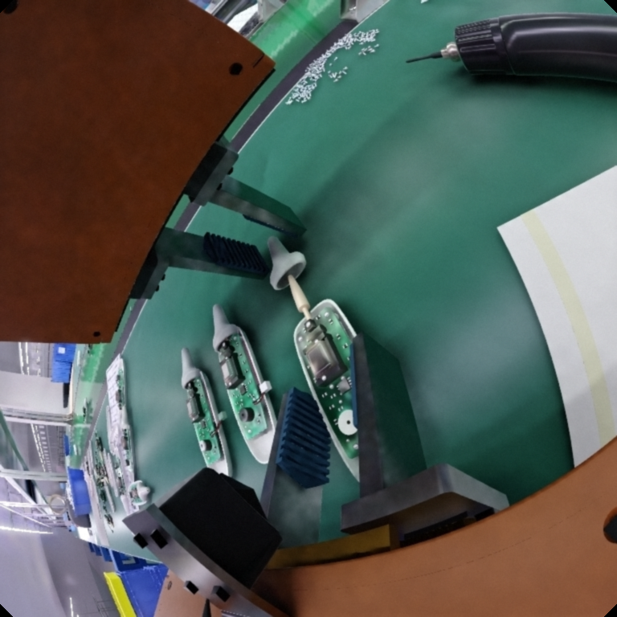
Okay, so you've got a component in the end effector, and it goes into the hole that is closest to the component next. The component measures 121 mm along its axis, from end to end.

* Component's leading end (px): (290, 276)
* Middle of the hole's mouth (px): (289, 275)
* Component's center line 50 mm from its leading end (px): (322, 348)
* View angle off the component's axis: 48 degrees
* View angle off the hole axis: 52 degrees
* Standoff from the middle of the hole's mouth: 1 mm
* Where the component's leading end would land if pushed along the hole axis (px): (289, 274)

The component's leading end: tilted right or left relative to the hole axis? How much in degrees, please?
Right, 1 degree

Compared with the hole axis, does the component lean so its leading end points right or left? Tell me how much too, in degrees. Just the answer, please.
Right, 1 degree

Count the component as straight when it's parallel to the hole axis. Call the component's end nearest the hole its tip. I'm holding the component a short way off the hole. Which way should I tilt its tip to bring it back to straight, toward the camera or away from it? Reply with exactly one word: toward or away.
toward

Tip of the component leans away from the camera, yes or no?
Yes

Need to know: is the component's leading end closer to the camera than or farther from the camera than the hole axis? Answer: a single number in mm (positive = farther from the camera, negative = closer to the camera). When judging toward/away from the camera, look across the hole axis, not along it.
-1
